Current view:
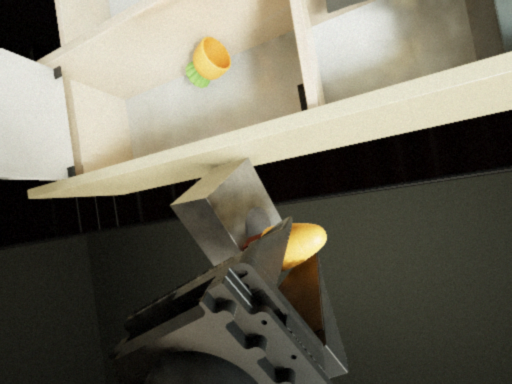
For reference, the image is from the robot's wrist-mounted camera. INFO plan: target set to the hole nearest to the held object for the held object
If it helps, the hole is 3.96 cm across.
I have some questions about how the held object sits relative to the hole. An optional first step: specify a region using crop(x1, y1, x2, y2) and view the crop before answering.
crop(170, 180, 350, 360)
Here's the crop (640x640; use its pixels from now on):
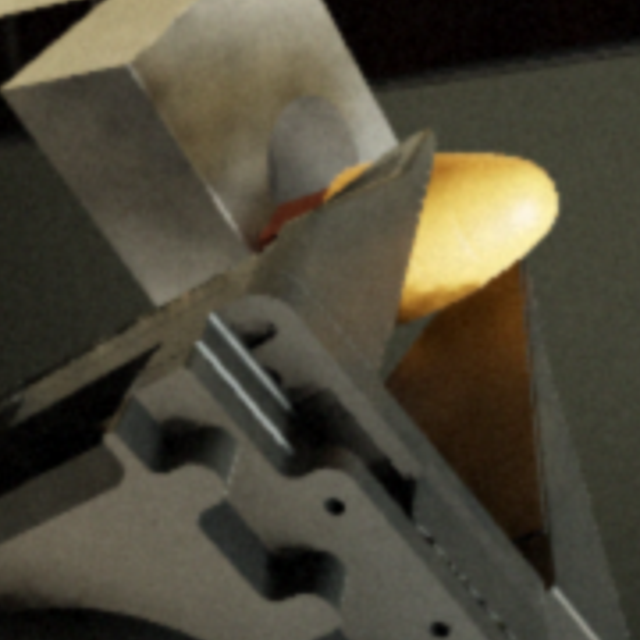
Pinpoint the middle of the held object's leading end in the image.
(304, 265)
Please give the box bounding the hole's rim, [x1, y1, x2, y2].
[267, 95, 359, 240]
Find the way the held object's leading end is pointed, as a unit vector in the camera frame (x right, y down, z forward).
[-0.69, 0.38, 0.61]
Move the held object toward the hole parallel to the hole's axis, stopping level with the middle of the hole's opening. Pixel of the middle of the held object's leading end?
(272, 265)
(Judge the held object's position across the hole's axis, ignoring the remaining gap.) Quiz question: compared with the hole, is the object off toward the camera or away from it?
Toward it
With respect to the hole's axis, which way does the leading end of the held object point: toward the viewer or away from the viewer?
away
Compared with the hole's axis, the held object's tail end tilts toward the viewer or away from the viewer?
toward
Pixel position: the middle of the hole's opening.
(316, 166)
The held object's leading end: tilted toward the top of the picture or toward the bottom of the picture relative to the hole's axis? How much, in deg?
down, 13°
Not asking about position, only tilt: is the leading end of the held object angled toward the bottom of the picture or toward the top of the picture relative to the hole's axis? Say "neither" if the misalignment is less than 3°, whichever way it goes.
down
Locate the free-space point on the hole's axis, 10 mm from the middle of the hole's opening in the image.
(345, 164)
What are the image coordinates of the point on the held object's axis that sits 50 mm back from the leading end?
(469, 213)
